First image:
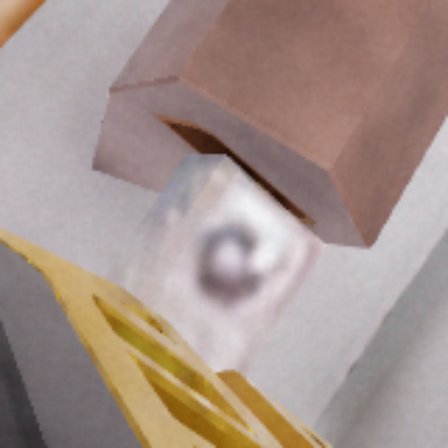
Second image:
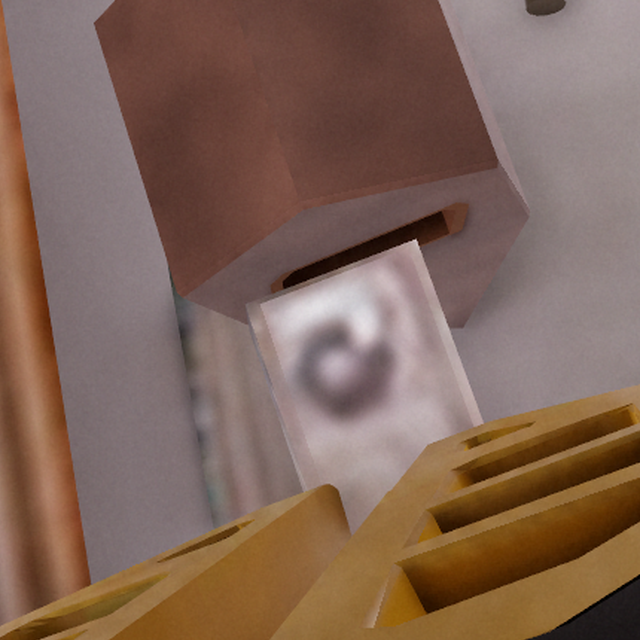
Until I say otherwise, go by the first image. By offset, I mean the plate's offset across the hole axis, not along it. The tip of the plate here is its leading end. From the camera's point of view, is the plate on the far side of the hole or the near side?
The near side
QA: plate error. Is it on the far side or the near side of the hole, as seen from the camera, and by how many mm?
Near side, 11 mm
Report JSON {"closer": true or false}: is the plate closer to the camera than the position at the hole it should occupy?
{"closer": true}
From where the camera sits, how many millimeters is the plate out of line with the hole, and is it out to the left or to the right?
4 mm, to the right
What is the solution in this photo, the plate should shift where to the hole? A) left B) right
A
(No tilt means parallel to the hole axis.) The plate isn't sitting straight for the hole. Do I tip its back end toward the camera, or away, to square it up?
Toward
